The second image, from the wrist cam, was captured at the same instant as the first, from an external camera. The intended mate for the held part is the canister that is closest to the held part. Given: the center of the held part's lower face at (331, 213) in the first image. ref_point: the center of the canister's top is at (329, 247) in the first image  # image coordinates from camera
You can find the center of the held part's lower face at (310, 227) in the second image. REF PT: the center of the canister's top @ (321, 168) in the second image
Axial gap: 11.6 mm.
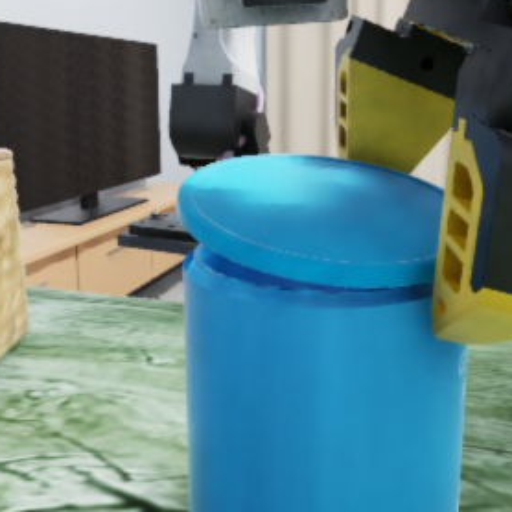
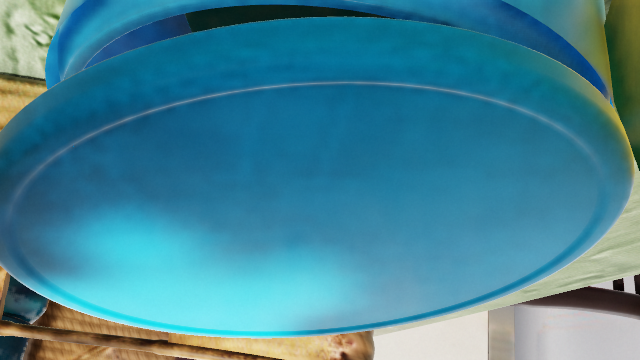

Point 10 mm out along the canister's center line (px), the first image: (330, 218)
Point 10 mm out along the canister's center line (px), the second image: (314, 220)
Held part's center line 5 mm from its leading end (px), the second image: (312, 254)
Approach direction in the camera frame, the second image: [0.12, -0.90, 0.42]
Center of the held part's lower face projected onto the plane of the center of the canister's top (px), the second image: (318, 166)
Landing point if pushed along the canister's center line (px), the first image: (330, 247)
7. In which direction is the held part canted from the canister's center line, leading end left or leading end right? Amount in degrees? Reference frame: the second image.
Left, 10°
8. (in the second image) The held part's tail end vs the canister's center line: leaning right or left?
Right
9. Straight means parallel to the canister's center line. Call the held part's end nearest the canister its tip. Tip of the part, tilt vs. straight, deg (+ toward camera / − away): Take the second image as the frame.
-5°
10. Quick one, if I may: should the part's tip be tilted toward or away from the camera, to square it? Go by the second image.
Toward
